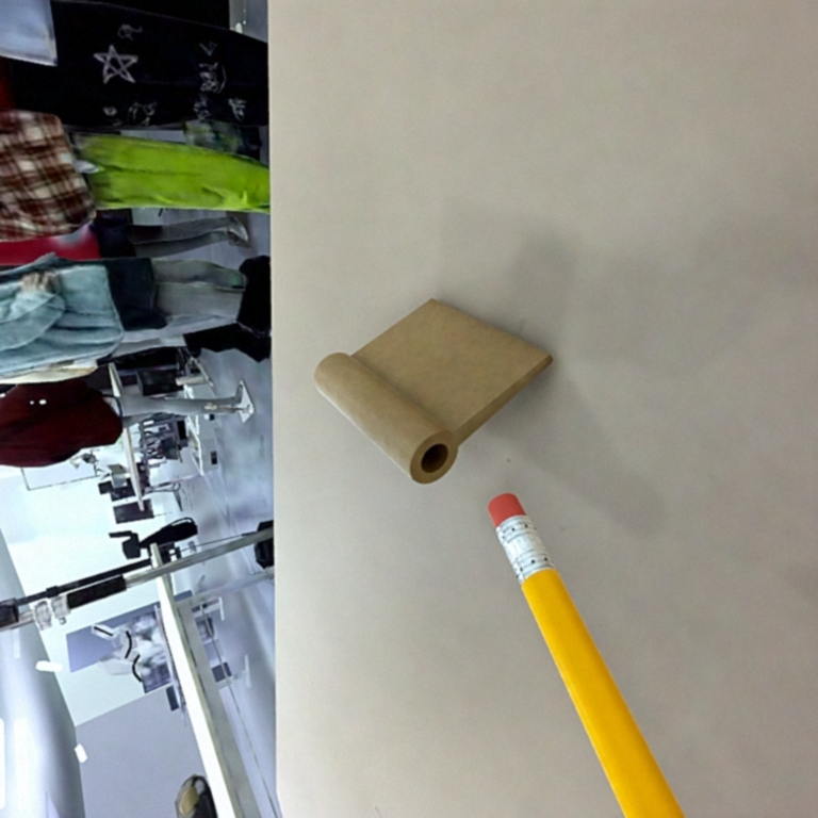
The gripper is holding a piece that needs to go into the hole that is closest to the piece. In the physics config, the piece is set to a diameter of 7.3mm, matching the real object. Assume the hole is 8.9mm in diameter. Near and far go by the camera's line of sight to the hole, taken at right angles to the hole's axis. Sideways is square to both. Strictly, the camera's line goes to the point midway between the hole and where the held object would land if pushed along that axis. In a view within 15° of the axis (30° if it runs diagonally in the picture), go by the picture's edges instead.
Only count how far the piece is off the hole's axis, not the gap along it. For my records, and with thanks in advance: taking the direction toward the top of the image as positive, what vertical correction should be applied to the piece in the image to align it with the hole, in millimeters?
-2 mm
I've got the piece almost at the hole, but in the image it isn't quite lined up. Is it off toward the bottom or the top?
top
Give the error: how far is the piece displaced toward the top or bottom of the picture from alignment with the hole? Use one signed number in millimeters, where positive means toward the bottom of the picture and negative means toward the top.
-2 mm
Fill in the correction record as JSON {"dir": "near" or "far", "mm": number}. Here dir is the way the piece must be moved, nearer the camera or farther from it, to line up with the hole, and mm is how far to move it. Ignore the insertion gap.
{"dir": "far", "mm": 9}
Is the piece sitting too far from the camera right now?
No
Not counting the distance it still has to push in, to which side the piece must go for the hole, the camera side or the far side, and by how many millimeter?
To the far side, 9 mm.
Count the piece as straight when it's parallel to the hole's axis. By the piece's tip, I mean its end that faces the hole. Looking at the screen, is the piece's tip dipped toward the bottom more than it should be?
No
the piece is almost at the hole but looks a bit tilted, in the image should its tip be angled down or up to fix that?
its tip should be angled down.
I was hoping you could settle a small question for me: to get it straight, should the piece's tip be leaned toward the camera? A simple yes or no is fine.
Yes
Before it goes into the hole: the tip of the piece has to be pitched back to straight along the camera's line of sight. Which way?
Toward the lens
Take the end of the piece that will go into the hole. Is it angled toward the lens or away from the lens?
Away from the lens
